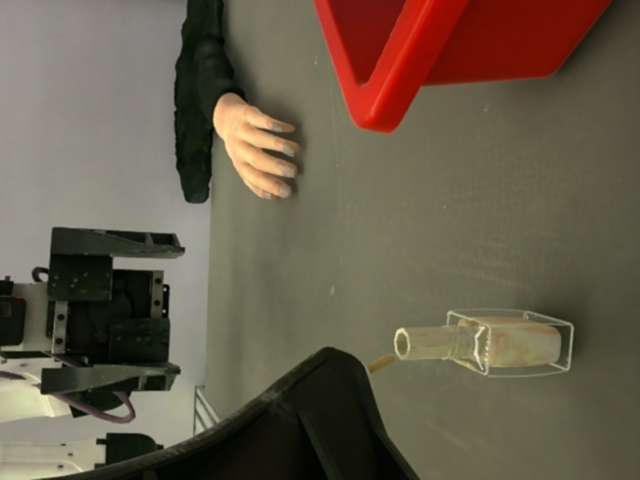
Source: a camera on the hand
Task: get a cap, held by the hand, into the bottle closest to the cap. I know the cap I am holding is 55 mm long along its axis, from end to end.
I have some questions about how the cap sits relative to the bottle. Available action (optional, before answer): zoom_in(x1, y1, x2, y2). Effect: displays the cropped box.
zoom_in(320, 290, 430, 400)
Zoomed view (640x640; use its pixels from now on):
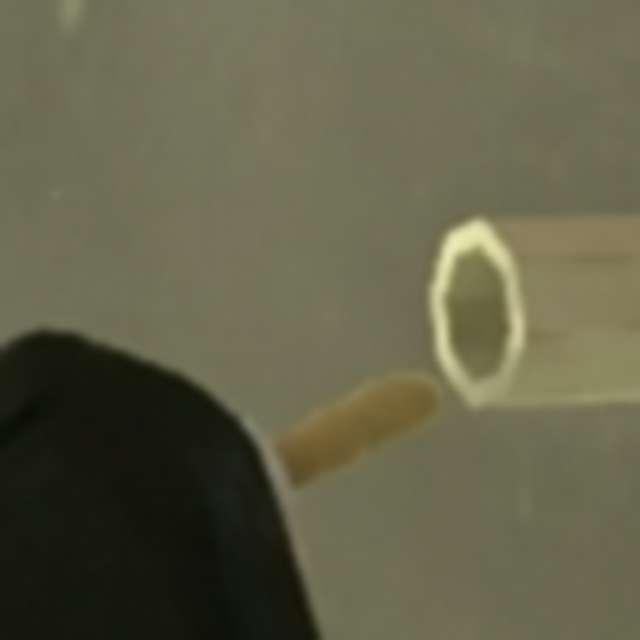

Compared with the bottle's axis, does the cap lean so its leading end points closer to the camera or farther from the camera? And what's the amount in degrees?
farther, 32 degrees

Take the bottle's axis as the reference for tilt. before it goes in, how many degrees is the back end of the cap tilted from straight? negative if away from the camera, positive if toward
+32°

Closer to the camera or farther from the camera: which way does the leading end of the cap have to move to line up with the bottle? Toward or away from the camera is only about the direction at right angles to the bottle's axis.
closer
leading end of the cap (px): [424, 389]
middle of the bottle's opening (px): [477, 313]
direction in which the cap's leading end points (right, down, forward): [0.58, -0.09, 0.81]
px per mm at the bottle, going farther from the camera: 8.2
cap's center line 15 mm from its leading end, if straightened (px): [195, 399]
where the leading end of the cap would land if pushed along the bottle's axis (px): [461, 388]
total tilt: 34 degrees
